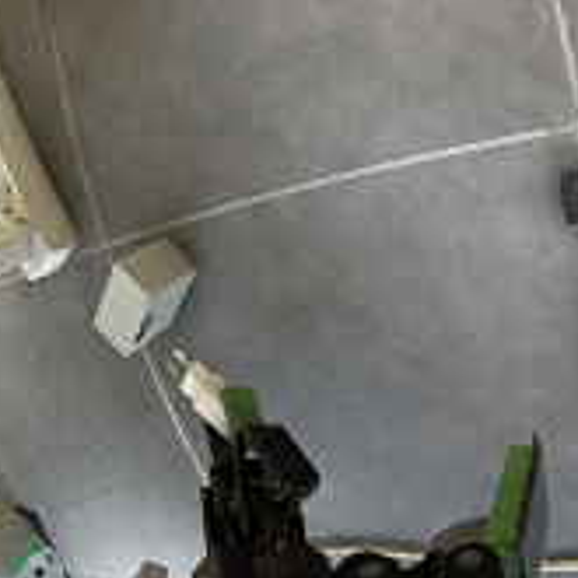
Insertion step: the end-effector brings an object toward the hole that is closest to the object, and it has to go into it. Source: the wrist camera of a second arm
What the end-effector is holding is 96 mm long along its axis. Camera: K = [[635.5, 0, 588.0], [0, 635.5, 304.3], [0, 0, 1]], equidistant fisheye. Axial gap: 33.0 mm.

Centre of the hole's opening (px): (143, 329)
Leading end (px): (172, 358)
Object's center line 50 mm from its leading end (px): (220, 405)
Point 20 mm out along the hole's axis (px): (161, 347)
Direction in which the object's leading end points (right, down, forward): [-0.72, -0.67, -0.20]
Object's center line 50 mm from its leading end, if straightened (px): (221, 404)
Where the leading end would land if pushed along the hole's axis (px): (141, 327)
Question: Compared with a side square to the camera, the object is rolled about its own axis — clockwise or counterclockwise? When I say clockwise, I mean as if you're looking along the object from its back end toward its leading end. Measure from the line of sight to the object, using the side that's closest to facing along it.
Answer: Clockwise
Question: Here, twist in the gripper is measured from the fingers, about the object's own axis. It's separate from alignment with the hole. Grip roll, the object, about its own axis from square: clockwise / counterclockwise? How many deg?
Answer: Hard to tell from this view: somewhere between 11 deg clockwise and 28 deg counterclockwise. I'd look again from closer, or from another side.
